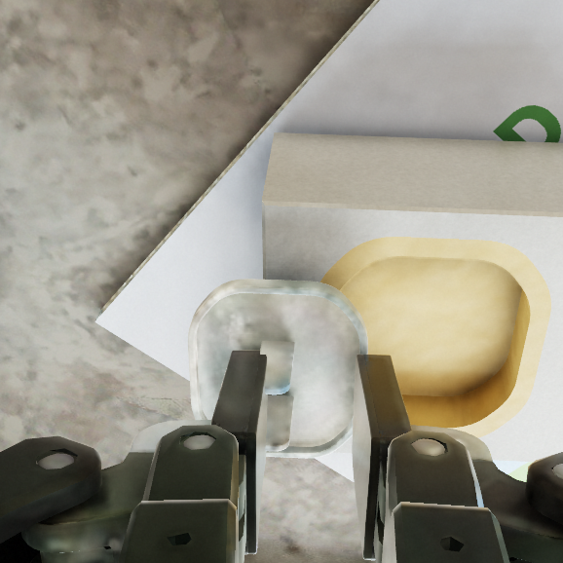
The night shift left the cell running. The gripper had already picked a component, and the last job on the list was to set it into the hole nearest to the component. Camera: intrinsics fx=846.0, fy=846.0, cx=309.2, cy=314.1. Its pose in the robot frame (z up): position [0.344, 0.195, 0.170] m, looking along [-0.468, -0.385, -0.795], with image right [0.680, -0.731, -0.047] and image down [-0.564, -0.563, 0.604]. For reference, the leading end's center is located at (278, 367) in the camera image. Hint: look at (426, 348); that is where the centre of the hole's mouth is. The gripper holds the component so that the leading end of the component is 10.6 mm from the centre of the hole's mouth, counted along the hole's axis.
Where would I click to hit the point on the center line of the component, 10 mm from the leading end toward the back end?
(274, 397)
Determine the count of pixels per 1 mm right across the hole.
4.9
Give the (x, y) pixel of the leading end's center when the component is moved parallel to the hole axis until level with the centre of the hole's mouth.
(282, 334)
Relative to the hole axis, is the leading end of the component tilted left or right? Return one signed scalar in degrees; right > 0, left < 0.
-1
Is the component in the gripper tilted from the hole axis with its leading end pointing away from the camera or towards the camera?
away
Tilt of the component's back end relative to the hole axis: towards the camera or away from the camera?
towards
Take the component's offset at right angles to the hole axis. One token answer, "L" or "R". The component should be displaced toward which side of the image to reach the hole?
R
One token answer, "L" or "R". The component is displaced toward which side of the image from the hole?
L
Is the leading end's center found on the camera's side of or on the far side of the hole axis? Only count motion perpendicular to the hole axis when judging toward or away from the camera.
camera's side
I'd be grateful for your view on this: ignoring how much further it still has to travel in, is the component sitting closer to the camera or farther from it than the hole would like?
closer
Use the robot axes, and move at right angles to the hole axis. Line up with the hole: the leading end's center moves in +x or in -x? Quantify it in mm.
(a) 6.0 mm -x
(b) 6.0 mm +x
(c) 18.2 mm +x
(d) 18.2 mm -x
c
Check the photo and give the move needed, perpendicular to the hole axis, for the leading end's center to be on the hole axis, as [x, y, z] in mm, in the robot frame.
[18.2, -23.5, 0.0]
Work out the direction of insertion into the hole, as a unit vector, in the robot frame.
[0.00, 0.00, -1.00]
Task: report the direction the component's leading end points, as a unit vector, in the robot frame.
[-0.10, -0.08, -0.99]
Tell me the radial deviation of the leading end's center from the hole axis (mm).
29.7 mm
